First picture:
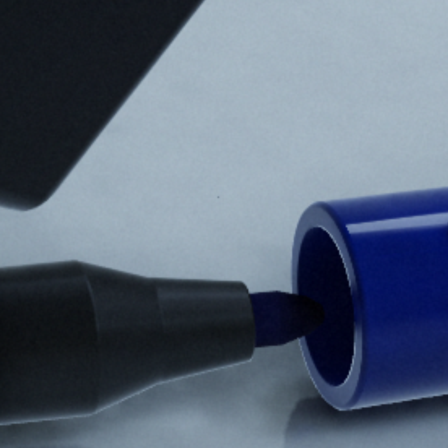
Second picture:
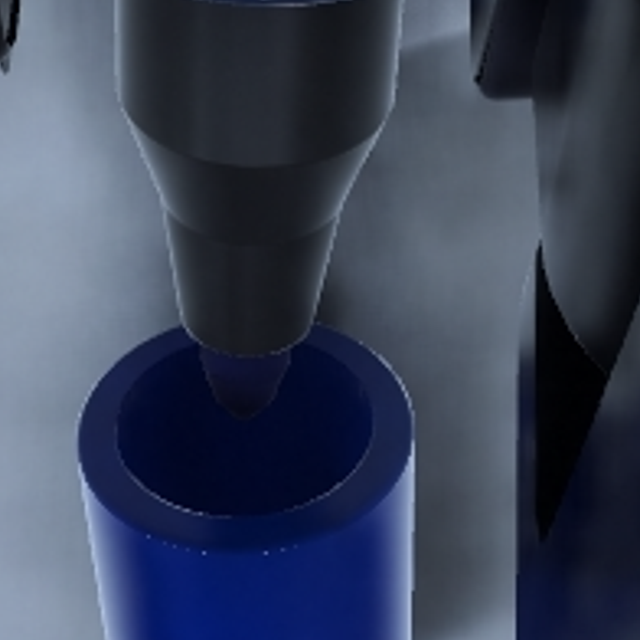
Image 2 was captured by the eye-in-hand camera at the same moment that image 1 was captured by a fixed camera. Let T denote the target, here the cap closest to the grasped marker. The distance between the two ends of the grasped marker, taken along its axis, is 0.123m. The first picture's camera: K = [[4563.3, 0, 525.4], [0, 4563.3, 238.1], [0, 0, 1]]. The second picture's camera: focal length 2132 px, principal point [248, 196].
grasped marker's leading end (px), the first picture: [324, 313]
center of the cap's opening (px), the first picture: [326, 306]
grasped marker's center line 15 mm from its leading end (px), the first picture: [151, 330]
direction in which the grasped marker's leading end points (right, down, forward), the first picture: [0.95, -0.09, 0.31]
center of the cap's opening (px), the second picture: [244, 421]
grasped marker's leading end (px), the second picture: [243, 412]
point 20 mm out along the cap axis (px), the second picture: [222, 111]
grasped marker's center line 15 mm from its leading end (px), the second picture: [251, 185]
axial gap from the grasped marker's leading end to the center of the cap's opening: 0.1 mm
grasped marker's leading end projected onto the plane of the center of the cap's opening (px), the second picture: [243, 413]
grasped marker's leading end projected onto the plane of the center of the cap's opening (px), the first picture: [326, 313]

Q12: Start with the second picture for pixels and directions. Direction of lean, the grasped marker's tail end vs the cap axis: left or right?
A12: right

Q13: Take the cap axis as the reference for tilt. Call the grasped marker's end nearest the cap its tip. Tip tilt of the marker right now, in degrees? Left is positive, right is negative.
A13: +5°

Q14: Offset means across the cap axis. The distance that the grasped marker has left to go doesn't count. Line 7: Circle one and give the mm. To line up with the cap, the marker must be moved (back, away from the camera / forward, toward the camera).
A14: Forward, toward the camera, 0.6 mm

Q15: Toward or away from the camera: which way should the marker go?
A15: Toward the camera
